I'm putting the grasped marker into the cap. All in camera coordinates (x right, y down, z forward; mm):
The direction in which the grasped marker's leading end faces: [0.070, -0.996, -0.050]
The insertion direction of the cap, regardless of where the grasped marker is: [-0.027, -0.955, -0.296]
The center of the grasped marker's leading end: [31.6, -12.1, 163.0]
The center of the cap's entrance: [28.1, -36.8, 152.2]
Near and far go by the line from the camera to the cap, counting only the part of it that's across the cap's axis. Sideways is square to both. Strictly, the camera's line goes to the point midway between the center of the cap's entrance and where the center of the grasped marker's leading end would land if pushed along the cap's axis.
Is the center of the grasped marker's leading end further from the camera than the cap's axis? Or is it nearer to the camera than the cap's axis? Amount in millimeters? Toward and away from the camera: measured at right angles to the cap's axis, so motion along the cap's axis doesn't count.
3.5 mm further
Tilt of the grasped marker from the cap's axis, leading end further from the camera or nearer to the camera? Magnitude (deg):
15.1° further
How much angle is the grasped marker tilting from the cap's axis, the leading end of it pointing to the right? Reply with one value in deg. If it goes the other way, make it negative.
2.8
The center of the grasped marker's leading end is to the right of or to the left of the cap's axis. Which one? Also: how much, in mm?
2.2 mm right
